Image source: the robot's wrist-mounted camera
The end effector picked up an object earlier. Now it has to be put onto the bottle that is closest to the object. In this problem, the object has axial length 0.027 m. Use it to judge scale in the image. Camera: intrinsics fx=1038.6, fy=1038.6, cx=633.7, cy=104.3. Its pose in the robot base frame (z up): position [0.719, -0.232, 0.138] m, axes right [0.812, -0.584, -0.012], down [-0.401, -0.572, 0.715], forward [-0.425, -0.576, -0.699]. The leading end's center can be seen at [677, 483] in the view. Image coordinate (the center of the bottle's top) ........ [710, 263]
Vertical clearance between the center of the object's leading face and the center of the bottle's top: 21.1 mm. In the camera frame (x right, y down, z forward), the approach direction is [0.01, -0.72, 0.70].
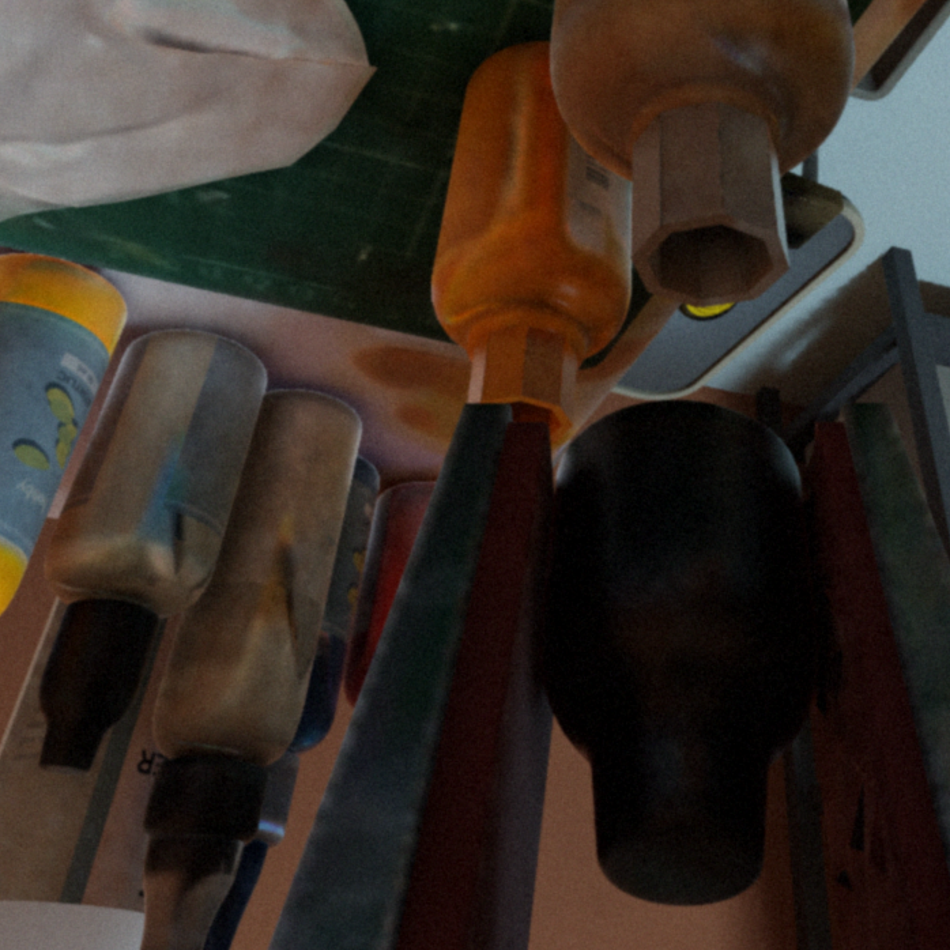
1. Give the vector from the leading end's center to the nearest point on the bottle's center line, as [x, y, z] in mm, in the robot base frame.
[3.0, -1.7, 0.0]

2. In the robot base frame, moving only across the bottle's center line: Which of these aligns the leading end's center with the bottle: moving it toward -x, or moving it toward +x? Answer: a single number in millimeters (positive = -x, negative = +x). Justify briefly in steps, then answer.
Move to the right ≈ 3.4 mm, along [0.84, -0.54, 0.00]
Move away from the viewer ≈ -0.2 mm, along [-0.54, -0.84, 0.00]
x: 3.4 × 0.84 + -0.2 × -0.54 = 3.0 mm
Final answer: -3.0

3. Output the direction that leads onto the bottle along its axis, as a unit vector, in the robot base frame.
[0.00, 0.00, -1.00]

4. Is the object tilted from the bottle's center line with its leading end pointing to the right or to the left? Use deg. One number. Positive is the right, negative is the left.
0

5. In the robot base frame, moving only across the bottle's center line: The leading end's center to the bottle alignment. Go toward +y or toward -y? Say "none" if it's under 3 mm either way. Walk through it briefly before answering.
Move to the right ≈ 3.4 mm, along [0.84, -0.54, 0.00]
Move away from the viewer ≈ -0.2 mm, along [-0.54, -0.84, 0.00]
y: 3.4 × -0.54 + -0.2 × -0.84 = -1.7 mm
Final answer: none

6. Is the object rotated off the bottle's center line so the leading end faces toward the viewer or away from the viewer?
away

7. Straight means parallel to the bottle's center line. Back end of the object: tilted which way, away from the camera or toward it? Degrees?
Toward the camera, 15°
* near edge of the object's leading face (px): [673, 395]
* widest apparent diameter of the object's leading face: 242 px
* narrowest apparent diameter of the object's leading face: 164 px
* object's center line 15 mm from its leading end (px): [678, 665]
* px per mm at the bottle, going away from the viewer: 6.3
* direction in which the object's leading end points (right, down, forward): [0.03, -0.50, 0.86]
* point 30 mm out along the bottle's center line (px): [726, 598]
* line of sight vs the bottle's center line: 54°
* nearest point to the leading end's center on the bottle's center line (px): [720, 481]
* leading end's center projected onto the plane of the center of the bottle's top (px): [673, 265]
